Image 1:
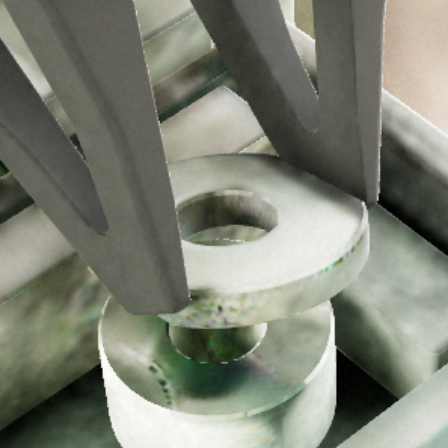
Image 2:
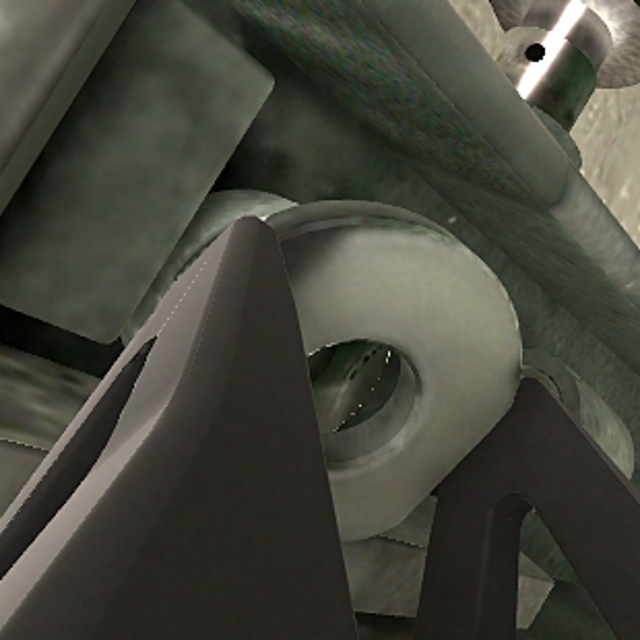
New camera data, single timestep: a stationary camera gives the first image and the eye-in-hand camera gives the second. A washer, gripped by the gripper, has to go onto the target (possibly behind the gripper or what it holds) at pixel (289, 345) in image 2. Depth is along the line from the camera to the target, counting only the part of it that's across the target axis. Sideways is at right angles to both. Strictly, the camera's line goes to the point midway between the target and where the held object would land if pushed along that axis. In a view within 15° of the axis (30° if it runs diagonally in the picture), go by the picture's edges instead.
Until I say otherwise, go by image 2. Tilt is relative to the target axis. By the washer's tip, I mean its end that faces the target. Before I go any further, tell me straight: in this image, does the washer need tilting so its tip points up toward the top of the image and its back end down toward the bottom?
No
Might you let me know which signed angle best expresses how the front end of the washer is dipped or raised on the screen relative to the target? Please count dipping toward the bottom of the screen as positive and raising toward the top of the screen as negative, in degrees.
-16°
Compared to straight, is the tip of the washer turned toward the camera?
No
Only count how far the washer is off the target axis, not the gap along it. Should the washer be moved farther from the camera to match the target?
Yes
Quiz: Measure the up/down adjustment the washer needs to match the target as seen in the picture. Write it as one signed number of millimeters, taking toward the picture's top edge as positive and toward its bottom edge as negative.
-0.8 mm
